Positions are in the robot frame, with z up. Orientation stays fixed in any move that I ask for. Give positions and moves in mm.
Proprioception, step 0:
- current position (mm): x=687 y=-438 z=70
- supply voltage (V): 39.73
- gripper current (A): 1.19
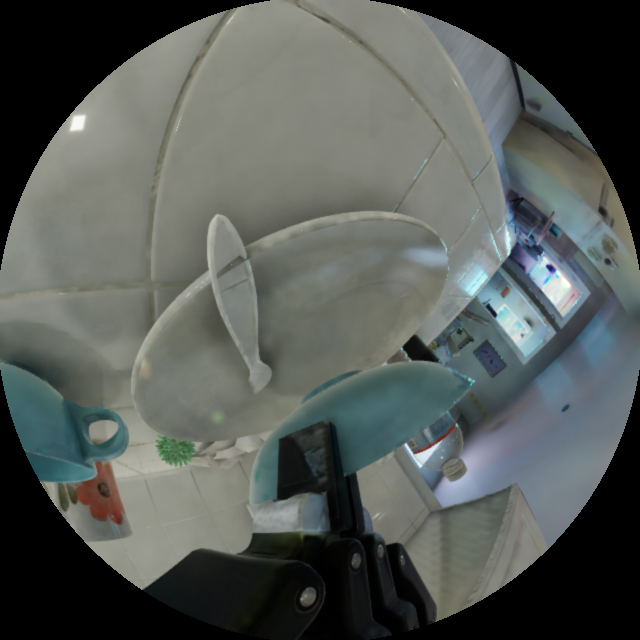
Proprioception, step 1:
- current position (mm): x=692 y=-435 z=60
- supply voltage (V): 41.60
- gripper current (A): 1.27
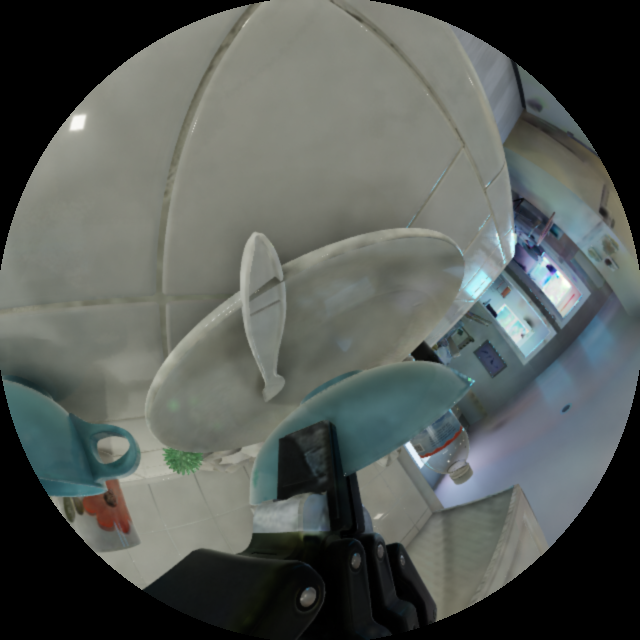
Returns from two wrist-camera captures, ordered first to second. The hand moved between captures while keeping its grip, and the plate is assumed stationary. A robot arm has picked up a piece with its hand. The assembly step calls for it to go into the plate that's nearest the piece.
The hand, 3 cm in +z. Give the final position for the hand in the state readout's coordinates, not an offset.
x=692 y=-435 z=90
